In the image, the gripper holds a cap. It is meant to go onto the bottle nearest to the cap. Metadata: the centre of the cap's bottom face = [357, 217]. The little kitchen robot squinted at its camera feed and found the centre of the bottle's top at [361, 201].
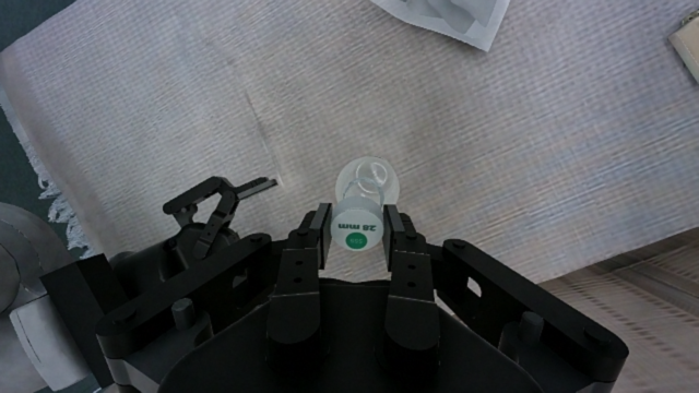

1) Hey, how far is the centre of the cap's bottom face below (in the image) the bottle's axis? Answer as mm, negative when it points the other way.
4.9

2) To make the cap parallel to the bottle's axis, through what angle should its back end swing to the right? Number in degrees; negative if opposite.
-4

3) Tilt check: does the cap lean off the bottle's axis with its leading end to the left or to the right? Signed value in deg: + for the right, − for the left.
-4

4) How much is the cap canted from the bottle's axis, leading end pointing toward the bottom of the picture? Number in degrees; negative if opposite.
-23

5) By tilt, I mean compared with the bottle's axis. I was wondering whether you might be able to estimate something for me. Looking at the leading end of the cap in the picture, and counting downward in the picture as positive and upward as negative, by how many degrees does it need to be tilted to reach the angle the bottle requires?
+23°

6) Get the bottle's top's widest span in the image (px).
36 px

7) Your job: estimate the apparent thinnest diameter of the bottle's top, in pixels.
35 px

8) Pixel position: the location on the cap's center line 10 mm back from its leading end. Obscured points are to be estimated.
[357, 227]

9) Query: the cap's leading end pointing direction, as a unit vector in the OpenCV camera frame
[0.04, -0.51, 0.86]

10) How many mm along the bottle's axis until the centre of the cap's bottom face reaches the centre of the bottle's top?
Hard to tell when looking along the axis: about 22 to 42 mm. A look from the side would help.

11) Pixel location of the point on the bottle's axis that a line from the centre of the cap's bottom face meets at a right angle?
[357, 209]

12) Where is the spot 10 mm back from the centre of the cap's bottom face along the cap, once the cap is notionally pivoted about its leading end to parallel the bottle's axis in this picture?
[355, 221]

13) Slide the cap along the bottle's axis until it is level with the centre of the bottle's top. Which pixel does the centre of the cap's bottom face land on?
[361, 208]
